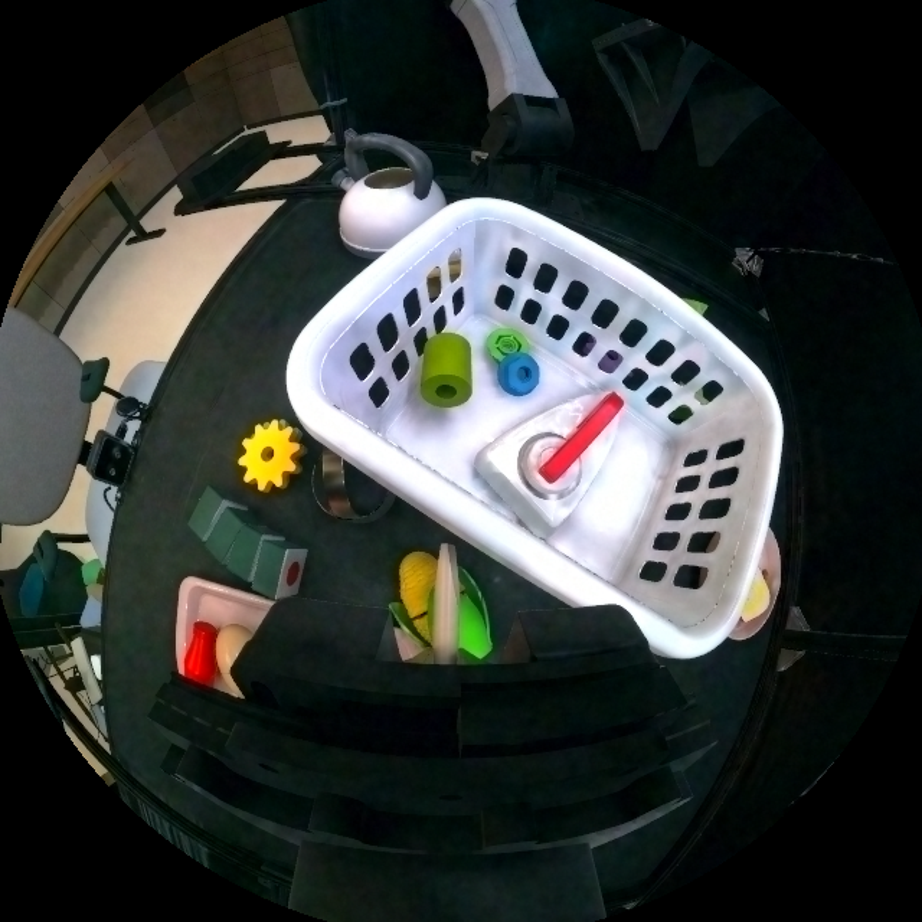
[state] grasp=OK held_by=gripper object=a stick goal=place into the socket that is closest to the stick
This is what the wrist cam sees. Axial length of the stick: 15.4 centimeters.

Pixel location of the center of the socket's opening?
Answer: [446, 391]
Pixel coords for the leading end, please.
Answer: [448, 544]
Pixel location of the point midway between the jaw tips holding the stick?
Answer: [444, 654]
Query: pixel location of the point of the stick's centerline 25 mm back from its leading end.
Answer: [446, 596]
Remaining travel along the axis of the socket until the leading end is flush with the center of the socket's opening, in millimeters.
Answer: 96.0 mm
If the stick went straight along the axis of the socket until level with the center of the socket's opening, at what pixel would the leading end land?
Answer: [451, 389]
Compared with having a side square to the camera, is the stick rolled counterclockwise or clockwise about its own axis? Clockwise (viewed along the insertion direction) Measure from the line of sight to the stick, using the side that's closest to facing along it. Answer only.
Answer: Counterclockwise
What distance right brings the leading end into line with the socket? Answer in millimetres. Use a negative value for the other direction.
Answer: -3.2
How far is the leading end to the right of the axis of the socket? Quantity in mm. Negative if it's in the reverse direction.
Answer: 3.2
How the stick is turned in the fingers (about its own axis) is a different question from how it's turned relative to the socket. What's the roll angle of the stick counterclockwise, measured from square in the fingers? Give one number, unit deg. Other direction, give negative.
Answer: 18
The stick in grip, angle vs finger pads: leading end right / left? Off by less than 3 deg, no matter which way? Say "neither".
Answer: neither
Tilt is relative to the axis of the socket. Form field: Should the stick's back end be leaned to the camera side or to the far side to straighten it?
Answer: The back end should be leaned 11° to the camera side.
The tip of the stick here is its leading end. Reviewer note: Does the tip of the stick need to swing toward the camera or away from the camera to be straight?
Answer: The tip needs to swing 11° away from the camera.
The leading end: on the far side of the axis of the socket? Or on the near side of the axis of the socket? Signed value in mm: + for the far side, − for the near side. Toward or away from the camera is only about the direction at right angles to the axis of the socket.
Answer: -2.4
